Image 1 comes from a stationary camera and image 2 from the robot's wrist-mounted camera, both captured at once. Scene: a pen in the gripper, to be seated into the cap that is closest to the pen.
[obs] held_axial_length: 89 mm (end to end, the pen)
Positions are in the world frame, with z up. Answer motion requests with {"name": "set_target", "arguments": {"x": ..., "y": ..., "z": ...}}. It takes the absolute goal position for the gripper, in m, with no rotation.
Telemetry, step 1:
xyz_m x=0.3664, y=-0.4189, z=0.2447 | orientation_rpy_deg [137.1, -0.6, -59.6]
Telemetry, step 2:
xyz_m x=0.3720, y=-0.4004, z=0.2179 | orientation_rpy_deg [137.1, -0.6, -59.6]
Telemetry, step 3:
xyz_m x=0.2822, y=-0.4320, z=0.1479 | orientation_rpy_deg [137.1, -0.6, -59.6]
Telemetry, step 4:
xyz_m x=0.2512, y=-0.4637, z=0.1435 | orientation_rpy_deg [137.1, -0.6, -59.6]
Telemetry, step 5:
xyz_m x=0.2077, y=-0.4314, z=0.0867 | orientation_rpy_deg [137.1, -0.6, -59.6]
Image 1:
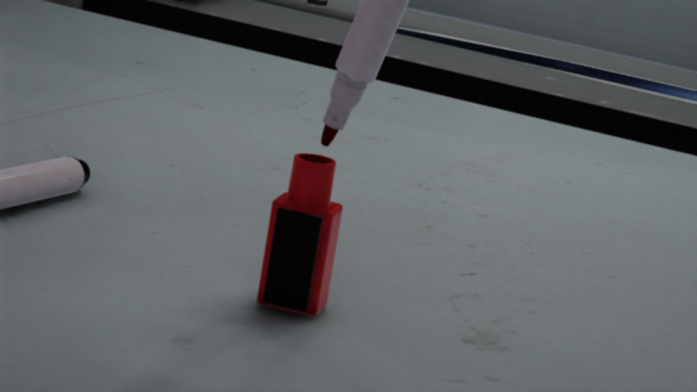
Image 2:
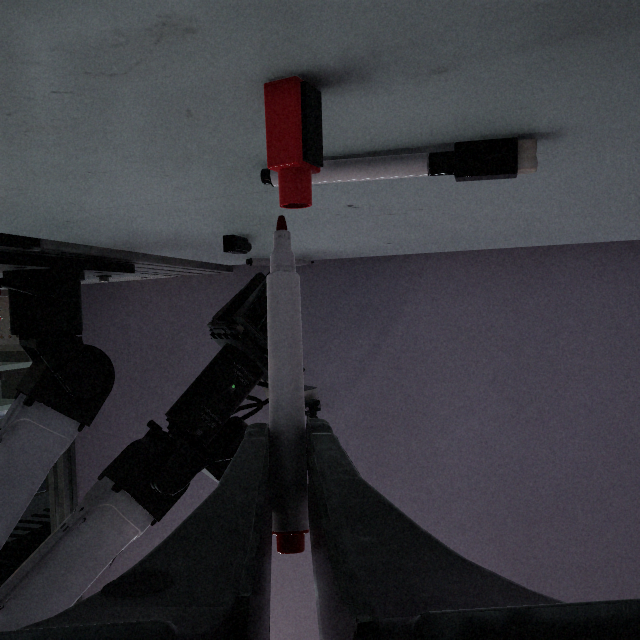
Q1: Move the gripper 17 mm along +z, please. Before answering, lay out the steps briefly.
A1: Now at x=0.2077, y=-0.4314, z=0.0867
Move by x=0.0000, y=0.0000, z=0.0170
x: 0.2077 + 0.0000 = 0.2077
y: -0.4314 + 0.0000 = -0.4314
z: 0.0867 + 0.0170 = 0.1037
So: {"name": "set_target", "arguments": {"x": 0.2077, "y": -0.4314, "z": 0.1037}}
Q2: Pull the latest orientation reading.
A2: [137.1, -0.6, -59.6]
